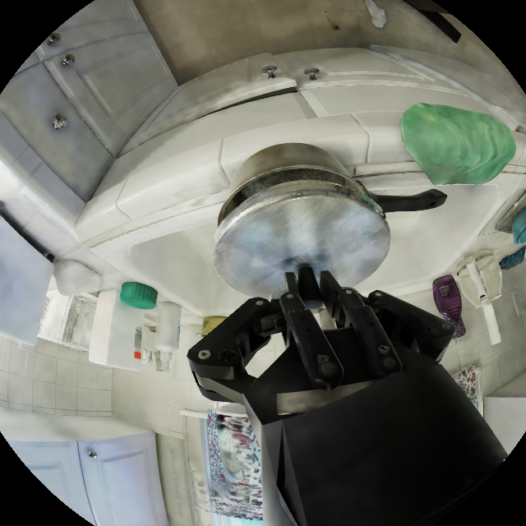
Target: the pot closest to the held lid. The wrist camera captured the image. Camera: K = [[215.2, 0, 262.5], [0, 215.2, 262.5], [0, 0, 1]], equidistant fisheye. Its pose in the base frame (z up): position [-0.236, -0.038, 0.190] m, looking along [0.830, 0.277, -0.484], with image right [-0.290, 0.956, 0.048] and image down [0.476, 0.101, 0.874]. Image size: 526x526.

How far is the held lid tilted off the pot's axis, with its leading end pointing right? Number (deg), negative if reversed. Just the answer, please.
0
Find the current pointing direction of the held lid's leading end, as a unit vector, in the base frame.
[0.08, 0.04, -1.00]
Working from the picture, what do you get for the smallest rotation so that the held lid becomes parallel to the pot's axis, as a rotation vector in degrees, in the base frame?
[-3, 4, 0]
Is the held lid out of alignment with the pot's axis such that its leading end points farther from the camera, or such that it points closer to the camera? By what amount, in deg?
Farther, 5°
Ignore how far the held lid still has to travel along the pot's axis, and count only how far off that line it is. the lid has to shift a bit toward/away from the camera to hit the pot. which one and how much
away, 12.3 mm
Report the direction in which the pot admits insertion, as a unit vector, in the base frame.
[0.00, 0.00, -1.00]
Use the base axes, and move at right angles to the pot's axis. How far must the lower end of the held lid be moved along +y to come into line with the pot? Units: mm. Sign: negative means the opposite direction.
4.6
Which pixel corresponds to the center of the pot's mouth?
(296, 229)
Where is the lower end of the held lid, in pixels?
(301, 244)
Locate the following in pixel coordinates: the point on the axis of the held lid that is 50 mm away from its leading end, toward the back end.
(308, 294)
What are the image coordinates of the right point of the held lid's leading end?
(374, 233)
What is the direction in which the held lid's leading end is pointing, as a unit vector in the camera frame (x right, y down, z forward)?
[-0.03, -0.83, 0.56]
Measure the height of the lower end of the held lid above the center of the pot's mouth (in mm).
26.3 mm
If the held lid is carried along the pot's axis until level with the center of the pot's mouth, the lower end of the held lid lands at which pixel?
(297, 222)
